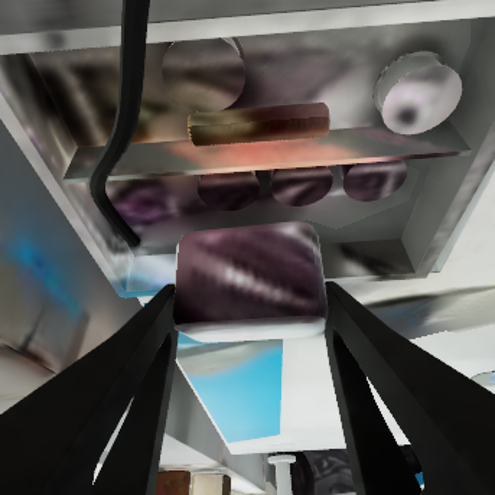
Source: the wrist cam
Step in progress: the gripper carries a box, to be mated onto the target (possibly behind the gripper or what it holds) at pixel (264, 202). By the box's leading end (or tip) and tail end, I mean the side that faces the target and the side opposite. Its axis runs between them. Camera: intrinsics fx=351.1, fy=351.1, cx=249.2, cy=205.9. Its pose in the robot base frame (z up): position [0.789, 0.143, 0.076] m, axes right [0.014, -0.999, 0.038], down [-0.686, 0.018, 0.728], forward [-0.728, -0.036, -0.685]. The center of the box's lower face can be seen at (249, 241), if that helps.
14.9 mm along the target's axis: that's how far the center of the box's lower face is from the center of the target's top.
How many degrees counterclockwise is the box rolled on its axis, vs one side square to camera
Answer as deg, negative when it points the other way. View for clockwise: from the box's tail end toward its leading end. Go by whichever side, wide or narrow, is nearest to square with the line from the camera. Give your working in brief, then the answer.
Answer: Across its leading end, its midline runs from (188, 247) to (313, 235)
Square to the camera, that would run from (186, 243) to (313, 239)
So it's rolled about 9° counterclockwise
Answer: 9
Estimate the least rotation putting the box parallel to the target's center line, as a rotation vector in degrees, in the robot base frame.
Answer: [1, 13, 0]
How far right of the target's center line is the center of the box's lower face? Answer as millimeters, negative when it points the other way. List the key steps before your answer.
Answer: Leading end at (249, 241), target at (264, 202)
Gap along the axis ≈ 14.9 mm
Pushed straight on, it lands at (248, 210)
Its miss has a component of 16.7 px left
Scale that way ≈ 2.59 px/mm
Offset = 16.7 / 2.59 = 6.4 mm
Answer: -6.4
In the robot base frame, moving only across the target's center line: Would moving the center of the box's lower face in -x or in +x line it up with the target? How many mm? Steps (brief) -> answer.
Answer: Move right ≈ 6.5 mm, along [0.08, -1.00, 0.00]
Move away from the camera ≈ -4.3 mm, along [-1.00, -0.08, 0.00]
x: 6.5 × 0.08 + -4.3 × -1.0 = 4.8 mm
Answer: +x, 4.8 mm
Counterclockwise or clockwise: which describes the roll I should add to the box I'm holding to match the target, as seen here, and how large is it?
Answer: Clockwise, 7°.
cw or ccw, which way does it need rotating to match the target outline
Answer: cw
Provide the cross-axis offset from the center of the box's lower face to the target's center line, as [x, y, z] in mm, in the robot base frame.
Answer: [4.8, -6.1, 0.0]
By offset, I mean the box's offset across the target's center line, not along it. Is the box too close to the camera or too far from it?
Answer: Too far
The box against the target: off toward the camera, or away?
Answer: away
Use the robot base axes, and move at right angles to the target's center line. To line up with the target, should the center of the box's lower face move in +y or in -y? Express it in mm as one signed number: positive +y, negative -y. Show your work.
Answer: Move right ≈ 6.5 mm, along [0.08, -1.00, 0.00]
Move away from the camera ≈ -4.3 mm, along [-1.00, -0.08, 0.00]
y: 6.5 × -1.0 + -4.3 × -0.08 = -6.2 mm
Answer: -6.2
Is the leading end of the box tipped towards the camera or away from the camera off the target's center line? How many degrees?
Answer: Towards, 13°
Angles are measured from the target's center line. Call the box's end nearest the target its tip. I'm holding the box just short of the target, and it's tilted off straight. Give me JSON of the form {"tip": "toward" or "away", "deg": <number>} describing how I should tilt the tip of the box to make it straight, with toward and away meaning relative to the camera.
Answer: {"tip": "away", "deg": 13}
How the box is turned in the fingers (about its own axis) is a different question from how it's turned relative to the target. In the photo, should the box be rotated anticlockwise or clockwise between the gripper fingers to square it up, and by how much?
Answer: It should be rotated 10° clockwise between the fingers.
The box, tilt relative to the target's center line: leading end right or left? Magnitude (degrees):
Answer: Right, 1°
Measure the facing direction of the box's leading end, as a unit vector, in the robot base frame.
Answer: [0.22, -0.01, -0.98]
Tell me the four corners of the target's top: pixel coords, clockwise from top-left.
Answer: (79, 152), (448, 125), (401, 238), (133, 256)
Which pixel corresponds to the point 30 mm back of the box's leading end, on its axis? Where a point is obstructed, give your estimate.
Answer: (252, 327)
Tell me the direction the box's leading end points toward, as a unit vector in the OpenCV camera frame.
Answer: [-0.02, -0.86, 0.51]
